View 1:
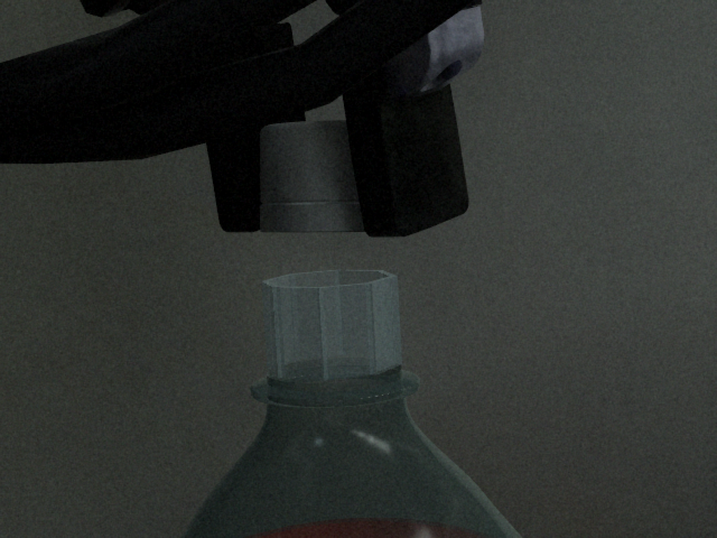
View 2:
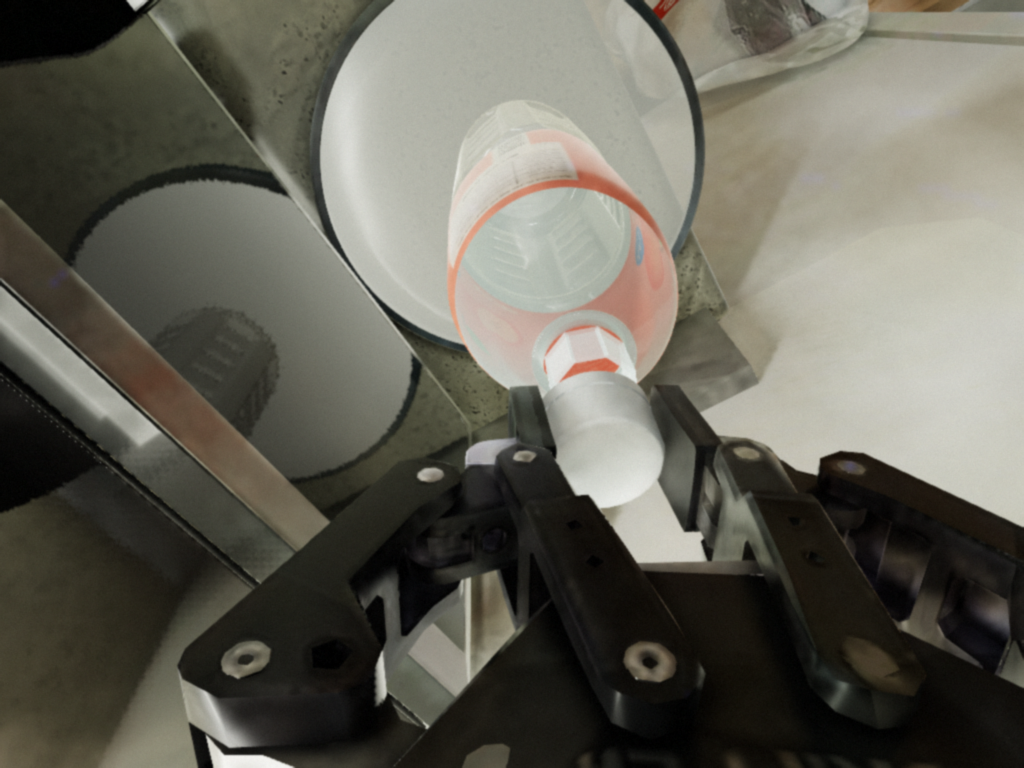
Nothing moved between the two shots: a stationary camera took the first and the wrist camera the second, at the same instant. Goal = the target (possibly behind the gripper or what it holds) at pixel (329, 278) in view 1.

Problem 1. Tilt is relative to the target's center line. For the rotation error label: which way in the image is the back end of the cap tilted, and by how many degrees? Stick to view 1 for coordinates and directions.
Right, 2°
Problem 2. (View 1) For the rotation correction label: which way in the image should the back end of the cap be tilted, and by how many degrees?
Left, 2°
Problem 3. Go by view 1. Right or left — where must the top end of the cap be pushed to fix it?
It must be pushed to the left.
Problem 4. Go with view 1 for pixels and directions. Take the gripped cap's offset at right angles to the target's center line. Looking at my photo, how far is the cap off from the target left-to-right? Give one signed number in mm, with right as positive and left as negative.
+3.0 mm
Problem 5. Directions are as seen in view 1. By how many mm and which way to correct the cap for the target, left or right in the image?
3.0 mm left
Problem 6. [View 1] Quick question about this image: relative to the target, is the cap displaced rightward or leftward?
It's displaced rightward.
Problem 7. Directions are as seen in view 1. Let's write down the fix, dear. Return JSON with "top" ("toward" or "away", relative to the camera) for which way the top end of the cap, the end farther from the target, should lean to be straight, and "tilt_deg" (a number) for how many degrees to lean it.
{"top": "toward", "tilt_deg": 5}
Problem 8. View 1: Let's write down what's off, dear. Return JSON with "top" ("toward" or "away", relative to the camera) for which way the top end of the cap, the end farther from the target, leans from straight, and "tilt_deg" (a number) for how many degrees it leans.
{"top": "away", "tilt_deg": 5}
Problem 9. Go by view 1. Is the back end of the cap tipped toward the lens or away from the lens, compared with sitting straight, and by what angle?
Away from the lens, 5°
